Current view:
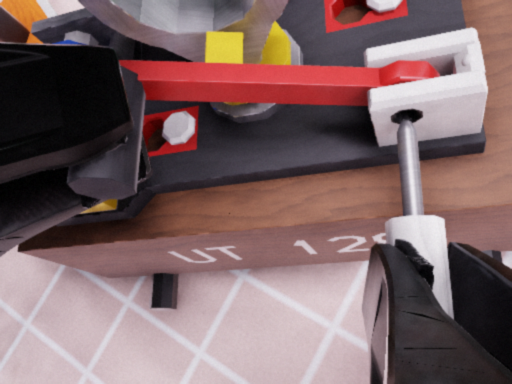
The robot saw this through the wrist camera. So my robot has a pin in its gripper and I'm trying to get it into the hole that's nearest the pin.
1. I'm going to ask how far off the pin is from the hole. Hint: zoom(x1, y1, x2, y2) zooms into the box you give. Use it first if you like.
zoom(330, 70, 490, 230)
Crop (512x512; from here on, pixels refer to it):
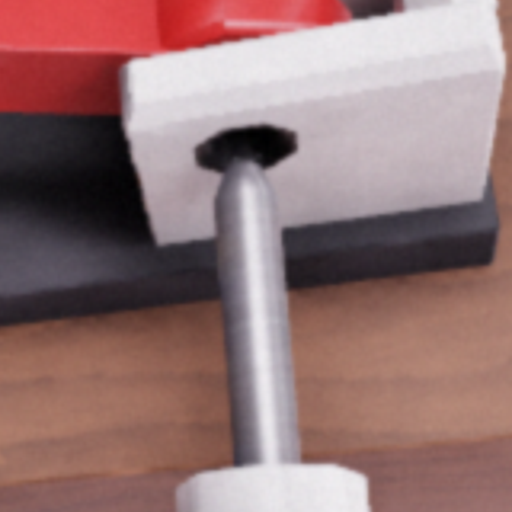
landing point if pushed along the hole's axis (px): (240, 150)
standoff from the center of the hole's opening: 1.3 mm
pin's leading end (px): (242, 165)
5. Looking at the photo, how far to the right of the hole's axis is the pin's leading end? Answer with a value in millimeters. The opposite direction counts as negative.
-0.4
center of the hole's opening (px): (245, 149)
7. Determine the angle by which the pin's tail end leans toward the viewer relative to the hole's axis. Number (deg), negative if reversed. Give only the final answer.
-6
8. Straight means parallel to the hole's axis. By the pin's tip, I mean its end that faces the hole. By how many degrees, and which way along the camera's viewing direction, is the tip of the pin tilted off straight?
6° toward the camera
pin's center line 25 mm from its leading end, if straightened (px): (276, 456)
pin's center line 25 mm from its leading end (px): (267, 465)
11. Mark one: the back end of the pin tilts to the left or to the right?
left
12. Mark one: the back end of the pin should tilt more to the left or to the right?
right
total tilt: 6°
